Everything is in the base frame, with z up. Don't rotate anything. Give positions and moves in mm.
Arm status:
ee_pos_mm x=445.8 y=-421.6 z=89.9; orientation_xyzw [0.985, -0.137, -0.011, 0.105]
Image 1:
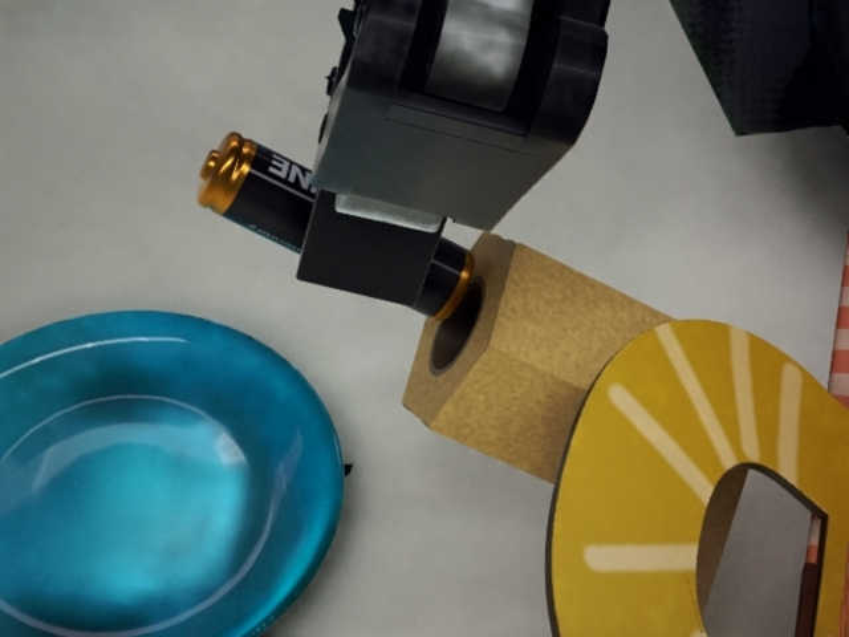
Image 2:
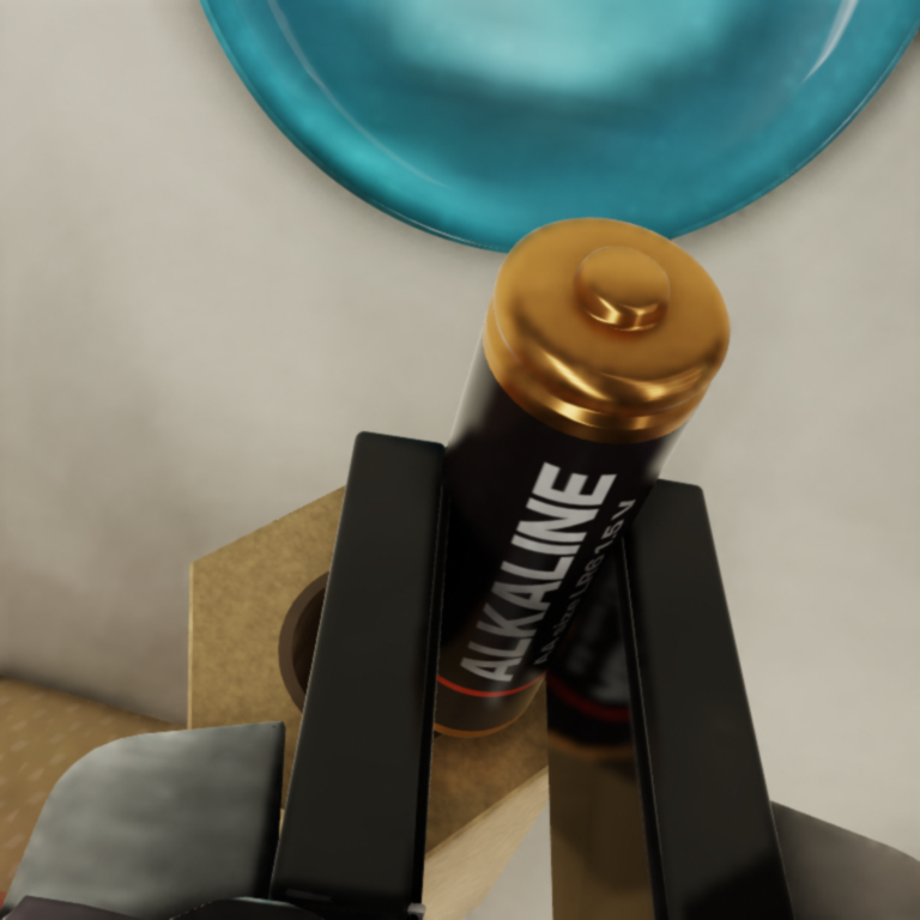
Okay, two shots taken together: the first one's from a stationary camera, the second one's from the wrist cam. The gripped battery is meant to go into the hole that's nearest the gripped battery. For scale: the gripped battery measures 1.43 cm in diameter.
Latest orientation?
[0.985, -0.137, -0.011, 0.105]

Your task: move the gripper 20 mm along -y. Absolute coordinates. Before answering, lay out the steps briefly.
Now at x=445.8 y=-421.6 z=89.9
Move by x=0.0 y=-20.0 z=0.0
x: 445.8 + 0.0 = 445.8
y: -421.6 - 20.0 = -441.6
z: 89.9 + 0.0 = 89.9
So: x=445.8 y=-441.6 z=89.9
